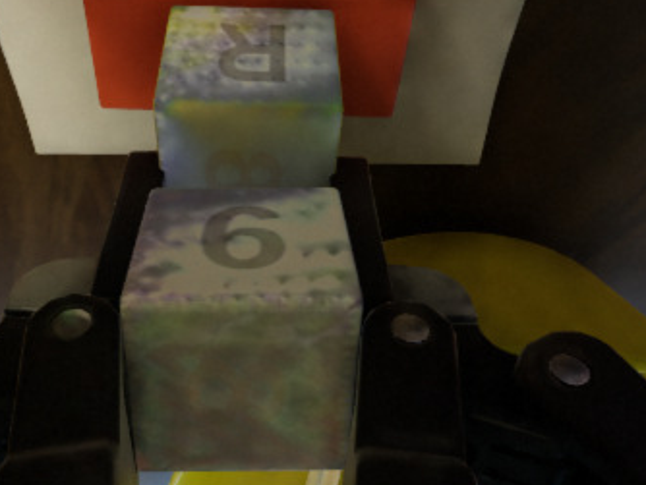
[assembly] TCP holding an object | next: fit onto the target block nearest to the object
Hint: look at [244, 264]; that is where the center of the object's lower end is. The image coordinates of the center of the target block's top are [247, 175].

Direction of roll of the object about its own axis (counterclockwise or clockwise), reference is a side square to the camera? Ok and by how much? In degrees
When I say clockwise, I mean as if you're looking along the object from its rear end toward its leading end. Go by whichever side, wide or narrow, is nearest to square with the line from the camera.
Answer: counterclockwise, 1°
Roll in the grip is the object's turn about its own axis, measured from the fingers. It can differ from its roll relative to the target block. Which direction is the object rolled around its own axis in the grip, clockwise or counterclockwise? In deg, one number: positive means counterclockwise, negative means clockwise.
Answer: 1
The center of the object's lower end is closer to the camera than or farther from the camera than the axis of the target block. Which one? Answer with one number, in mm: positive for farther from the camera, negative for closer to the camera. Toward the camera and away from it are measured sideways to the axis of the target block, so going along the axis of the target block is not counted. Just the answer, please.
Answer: 9
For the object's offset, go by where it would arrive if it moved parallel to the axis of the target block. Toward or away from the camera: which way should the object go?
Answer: Toward the camera
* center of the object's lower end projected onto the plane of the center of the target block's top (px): [246, 213]
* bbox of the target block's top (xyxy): [151, 103, 345, 235]
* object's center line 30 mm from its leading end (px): [241, 392]
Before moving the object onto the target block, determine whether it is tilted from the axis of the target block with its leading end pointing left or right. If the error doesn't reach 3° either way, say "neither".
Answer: neither
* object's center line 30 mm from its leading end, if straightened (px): [239, 434]
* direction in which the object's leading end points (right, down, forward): [-0.01, -0.48, 0.88]
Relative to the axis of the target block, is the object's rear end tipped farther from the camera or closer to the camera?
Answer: closer
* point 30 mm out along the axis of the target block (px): [242, 325]
